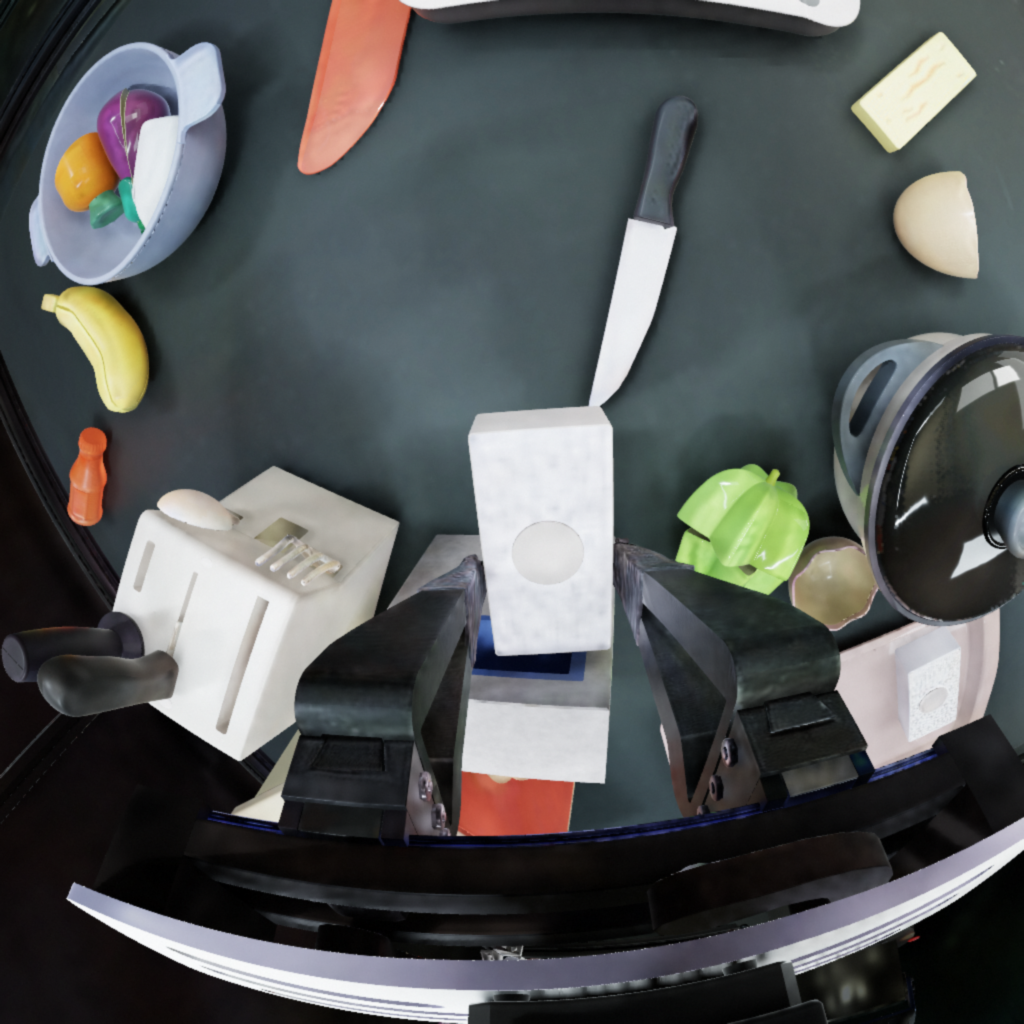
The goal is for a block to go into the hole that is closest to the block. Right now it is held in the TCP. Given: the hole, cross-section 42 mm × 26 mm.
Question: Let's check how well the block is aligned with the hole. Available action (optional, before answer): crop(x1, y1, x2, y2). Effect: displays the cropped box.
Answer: crop(300, 270, 770, 740)
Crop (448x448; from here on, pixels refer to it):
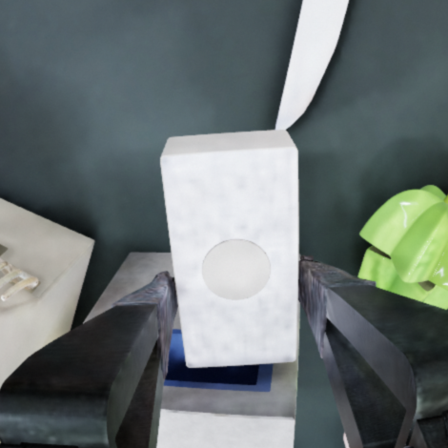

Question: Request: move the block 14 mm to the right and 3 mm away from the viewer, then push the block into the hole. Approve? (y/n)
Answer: No. That move goes the wrong way. Twist the block 9° clockwise, as seen from its rear end. Shift the block 14 mm to the left and 3 mm away from the viewer. Then push it straight in.
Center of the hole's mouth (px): (200, 357)
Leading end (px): (240, 346)
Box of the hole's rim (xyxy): [133, 332, 263, 385]
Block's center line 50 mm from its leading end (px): (232, 211)
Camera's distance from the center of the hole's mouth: 17.4 cm
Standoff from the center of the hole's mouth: 5 mm
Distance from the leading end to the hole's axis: 14 mm
